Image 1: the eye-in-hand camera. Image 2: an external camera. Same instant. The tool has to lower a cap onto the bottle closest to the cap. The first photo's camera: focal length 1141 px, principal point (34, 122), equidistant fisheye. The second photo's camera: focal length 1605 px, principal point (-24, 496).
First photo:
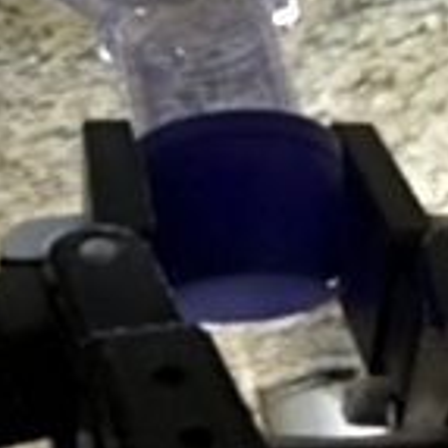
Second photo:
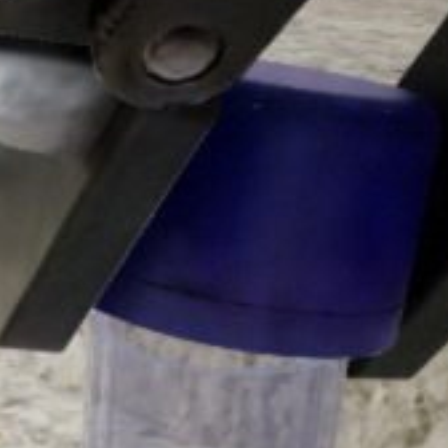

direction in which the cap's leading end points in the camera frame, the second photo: [-0.14, 0.93, 0.35]
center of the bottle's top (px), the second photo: (218, 328)
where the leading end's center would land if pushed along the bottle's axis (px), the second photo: (226, 337)
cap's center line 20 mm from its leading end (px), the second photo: (272, 95)
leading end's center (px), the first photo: (231, 154)
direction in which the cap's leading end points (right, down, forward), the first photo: [0.00, -0.91, 0.42]

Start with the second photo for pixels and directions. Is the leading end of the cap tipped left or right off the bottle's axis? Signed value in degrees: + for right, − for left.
-5.5

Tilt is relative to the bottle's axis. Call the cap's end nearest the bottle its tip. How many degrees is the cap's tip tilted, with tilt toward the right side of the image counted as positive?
-5.5°
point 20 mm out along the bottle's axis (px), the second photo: (238, 120)

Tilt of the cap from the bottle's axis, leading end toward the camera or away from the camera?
toward

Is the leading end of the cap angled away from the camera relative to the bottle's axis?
no

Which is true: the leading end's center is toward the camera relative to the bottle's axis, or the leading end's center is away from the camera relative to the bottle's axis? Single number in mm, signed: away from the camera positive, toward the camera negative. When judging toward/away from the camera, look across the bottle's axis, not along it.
-2.5
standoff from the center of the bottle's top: 2.8 mm
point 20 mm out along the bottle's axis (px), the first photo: (251, 272)
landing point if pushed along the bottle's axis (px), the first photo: (228, 137)
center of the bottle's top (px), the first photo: (223, 145)
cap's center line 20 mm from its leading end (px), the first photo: (241, 287)
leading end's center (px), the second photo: (229, 309)

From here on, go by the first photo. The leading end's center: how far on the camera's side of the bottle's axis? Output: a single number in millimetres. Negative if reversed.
+2.5
